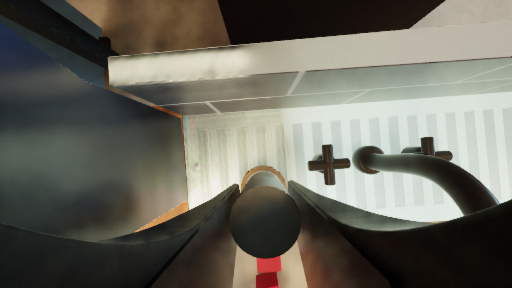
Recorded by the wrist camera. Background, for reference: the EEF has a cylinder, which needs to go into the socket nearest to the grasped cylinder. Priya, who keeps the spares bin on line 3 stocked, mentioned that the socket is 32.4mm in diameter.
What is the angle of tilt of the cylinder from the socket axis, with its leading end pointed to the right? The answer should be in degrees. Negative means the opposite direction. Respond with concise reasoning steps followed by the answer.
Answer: Leading end at [264, 188]
50 mm back along its center line: [264, 201]
If it were straight, that would be at [267, 205]
The difference has a component of 2.6 px to the left
At about 1.7 px/mm, that's 2.6 / 1.7 = 1.5 mm
Its tail end leans asin(1.5 / 50) = 2° that way, so its leading end points to the right
Answer: +2
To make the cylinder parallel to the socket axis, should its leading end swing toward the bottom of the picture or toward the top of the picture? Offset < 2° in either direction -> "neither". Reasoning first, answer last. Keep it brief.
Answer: Leading end at [264, 188]
50 mm back along its center line: [264, 201]
If it were straight, that would be at [267, 205]
The difference has a component of 4.3 px toward the top of the picture
At about 1.71 px/mm, that's 4.3 / 1.71 = 2.5 mm
Its tail end leans asin(2.5 / 50) = 3° that way, so its leading end points toward the bottom of the picture
Answer: Up
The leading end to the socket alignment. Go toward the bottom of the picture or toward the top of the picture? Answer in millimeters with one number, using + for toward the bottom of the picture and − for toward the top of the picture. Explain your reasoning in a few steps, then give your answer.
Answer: Leading end at [264, 188], socket at [263, 189]
Gap along the axis ≈ 9.1 mm
Pushed straight in, it lands at [263, 186]
Its miss has a component of 2.9 px toward the top of the picture
Scale that way ≈ 1.15 px/mm
Offset = 2.9 / 1.15 = 2.5 mm
Answer: +2.5
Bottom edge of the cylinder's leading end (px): [264, 206]
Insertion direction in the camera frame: [0.00, 0.02, 1.00]
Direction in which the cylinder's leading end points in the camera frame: [0.03, 0.07, 1.00]
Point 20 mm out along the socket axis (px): [264, 194]
